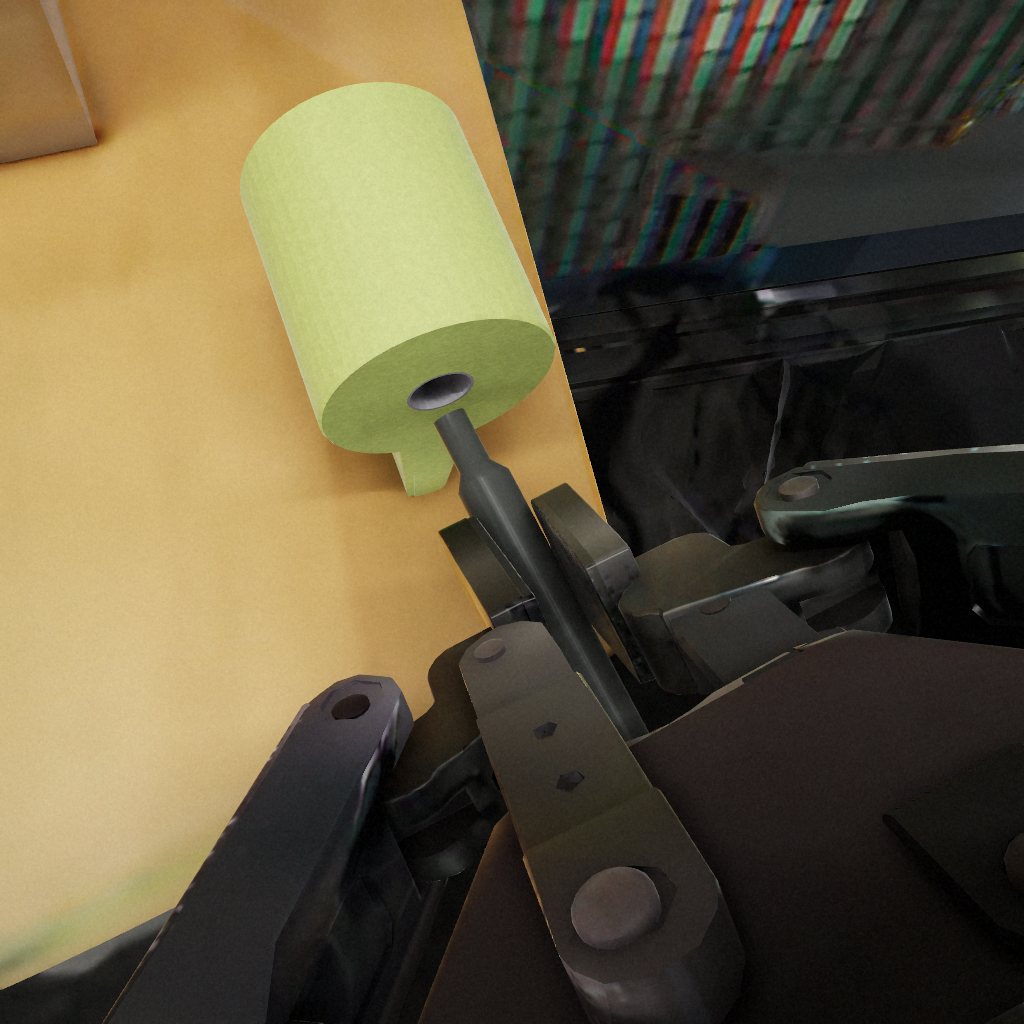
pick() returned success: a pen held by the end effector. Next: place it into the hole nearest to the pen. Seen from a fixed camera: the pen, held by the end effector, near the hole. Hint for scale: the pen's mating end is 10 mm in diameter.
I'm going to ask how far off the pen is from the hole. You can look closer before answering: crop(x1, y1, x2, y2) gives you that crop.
crop(290, 330, 580, 620)
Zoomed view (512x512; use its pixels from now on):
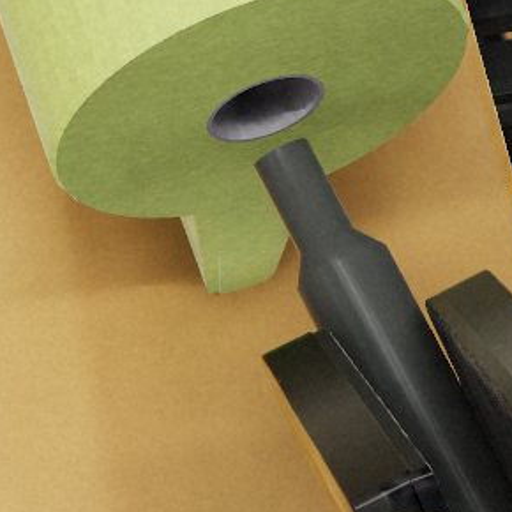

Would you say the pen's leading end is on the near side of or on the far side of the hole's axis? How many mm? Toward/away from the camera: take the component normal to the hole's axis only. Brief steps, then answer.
Leading end at [280, 153], hole at [266, 109]
Gap along the axis ≈ 5.3 mm
Pushed straight in, it lands at [262, 107]
Its miss has a component of 2.8 px to the near side
Scale that way ≈ 4.4 px/mm
Offset = 2.8 / 4.4 = 0.6 mm
=> 0.6 mm to the near side

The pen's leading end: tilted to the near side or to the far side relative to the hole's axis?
near side

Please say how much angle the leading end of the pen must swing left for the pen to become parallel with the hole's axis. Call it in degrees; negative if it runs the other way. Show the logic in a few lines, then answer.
Leading end at [280, 153]
30 mm back along its center line: [422, 423]
If it were straight, that would be at [388, 428]
The difference has a component of 34.3 px right
At about 10.53 px/mm, that's 34.3 / 10.53 = 3.3 mm
Its back end leans asin(3.3 / 30) = 6° that way, so its leading end points left
=> -6
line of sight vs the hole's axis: 64°
